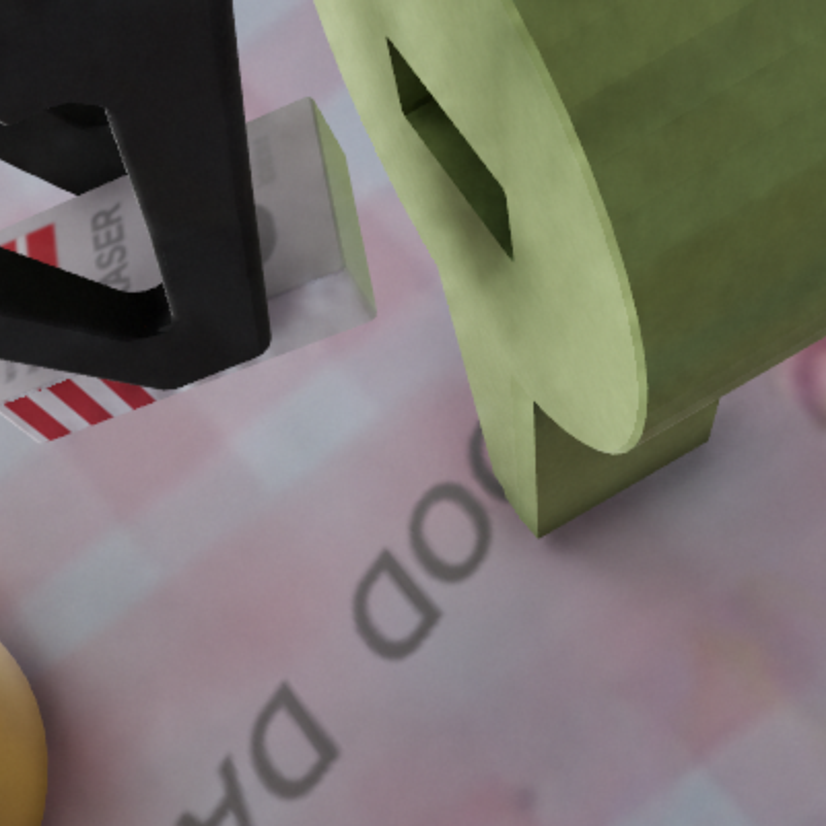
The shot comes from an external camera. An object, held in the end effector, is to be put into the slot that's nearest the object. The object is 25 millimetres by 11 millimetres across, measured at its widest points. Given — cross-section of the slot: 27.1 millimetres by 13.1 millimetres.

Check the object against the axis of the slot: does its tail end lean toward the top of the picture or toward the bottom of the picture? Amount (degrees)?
up, 8 deg

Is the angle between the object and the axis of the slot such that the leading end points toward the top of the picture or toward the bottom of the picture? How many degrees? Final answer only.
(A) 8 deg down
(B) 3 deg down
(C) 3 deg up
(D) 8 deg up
A

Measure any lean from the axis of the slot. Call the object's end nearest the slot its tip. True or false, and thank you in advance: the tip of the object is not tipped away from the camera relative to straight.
True

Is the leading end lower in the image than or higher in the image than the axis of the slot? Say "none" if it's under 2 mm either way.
none

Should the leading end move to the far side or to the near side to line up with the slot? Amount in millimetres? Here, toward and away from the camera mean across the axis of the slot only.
far side, 1 mm
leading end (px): (345, 205)
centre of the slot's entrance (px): (450, 149)
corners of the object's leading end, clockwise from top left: (311, 90), (345, 150), (380, 320), (346, 268)
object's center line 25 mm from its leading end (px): (154, 283)
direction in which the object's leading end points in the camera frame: [0.92, -0.27, -0.30]
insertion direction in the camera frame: [0.87, -0.50, -0.02]
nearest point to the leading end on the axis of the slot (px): (347, 210)
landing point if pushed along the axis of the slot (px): (449, 145)
